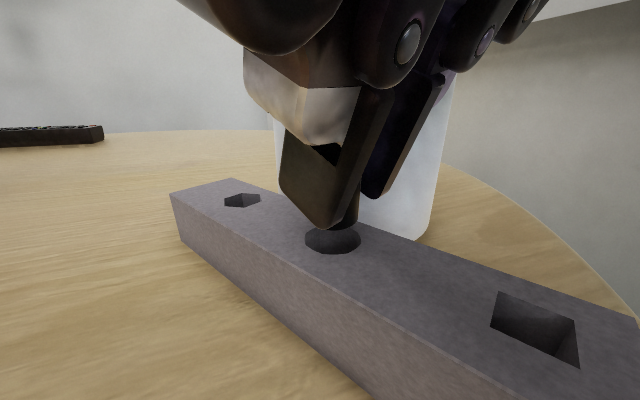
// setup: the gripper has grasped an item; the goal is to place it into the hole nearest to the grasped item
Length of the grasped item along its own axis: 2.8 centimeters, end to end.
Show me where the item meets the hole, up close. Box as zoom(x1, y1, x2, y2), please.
zoom(270, 170, 390, 290)
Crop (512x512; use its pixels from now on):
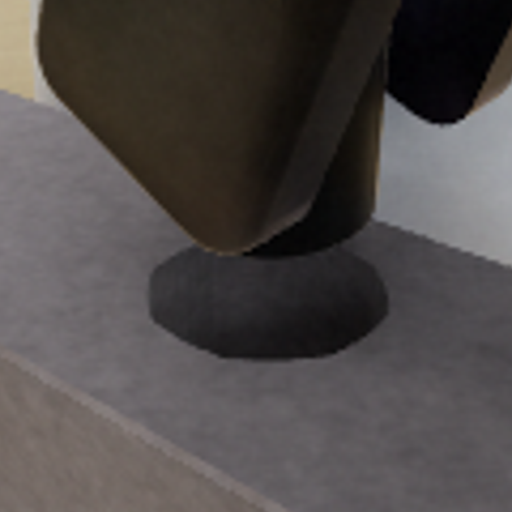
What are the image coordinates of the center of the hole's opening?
[266, 290]
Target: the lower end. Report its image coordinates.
[276, 203]
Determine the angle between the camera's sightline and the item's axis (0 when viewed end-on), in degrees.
58°
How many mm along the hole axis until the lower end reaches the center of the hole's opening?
5.1 mm
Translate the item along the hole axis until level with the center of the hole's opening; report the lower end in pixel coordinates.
[274, 260]
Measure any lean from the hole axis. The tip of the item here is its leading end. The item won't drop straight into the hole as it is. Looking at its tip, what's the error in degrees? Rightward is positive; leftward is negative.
+4°
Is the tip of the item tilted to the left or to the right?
The tip is tilted to the right.
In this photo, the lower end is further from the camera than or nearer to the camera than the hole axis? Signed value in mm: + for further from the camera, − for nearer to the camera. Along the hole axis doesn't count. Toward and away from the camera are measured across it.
4.6
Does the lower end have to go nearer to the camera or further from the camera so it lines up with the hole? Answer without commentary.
nearer
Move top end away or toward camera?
away
